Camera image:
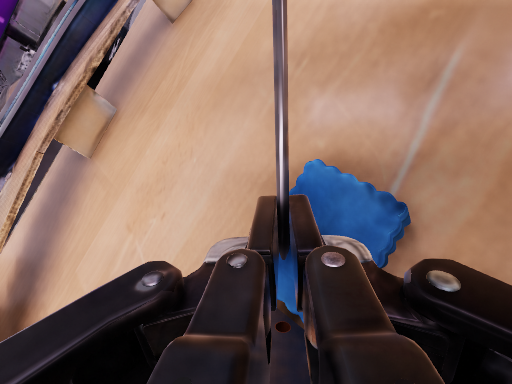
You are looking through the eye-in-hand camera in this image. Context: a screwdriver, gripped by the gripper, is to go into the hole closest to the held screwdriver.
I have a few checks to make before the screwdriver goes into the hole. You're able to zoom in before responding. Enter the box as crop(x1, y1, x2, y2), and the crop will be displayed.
crop(170, 170, 370, 370)
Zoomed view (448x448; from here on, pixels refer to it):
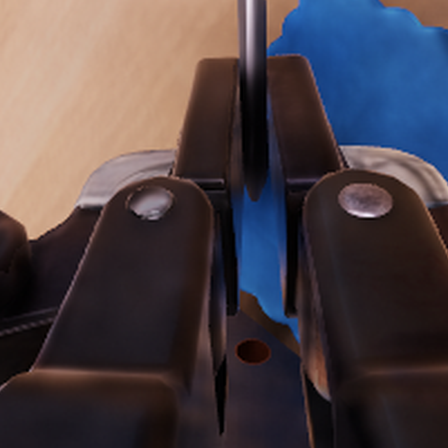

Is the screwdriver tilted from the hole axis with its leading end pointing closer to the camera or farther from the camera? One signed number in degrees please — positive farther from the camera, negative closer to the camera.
5

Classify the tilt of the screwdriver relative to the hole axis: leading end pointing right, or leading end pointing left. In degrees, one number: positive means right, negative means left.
3

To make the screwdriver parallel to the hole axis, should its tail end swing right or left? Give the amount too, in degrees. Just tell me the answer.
3 deg right

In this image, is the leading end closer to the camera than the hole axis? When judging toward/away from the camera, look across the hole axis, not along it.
Yes

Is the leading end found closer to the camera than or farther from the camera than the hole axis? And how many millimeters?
2.0 mm closer
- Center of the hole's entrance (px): (252, 351)
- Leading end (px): (254, 199)
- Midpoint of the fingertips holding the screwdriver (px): (254, 110)
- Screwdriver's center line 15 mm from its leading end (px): (252, 119)
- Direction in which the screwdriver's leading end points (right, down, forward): [0.06, 0.96, 0.26]
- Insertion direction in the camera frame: [0.00, 0.98, 0.18]
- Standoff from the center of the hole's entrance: 31.8 mm
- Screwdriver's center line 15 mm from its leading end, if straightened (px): (256, 116)
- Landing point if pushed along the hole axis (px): (251, 359)
